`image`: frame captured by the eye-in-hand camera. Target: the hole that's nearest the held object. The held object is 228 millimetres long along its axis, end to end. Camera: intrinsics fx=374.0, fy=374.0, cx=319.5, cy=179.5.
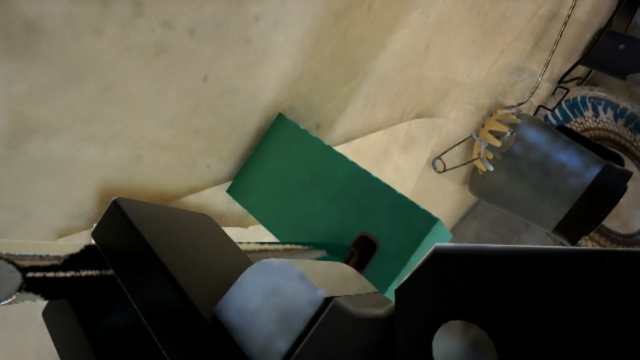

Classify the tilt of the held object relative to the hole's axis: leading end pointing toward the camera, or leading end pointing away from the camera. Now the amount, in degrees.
toward, 0.6°
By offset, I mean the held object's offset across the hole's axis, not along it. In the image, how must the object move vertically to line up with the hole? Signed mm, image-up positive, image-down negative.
+2.3 mm
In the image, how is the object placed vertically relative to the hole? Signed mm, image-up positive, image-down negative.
-2.3 mm
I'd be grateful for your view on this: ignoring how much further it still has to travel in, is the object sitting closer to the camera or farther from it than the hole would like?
farther
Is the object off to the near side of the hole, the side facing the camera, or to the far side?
far
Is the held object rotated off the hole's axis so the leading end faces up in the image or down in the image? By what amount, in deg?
up, 4.4°
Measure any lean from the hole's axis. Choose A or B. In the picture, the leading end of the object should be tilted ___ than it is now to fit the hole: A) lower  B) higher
A
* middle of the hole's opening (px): (357, 257)
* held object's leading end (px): (344, 260)
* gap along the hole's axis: 4.9 mm
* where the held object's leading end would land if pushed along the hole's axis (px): (348, 261)
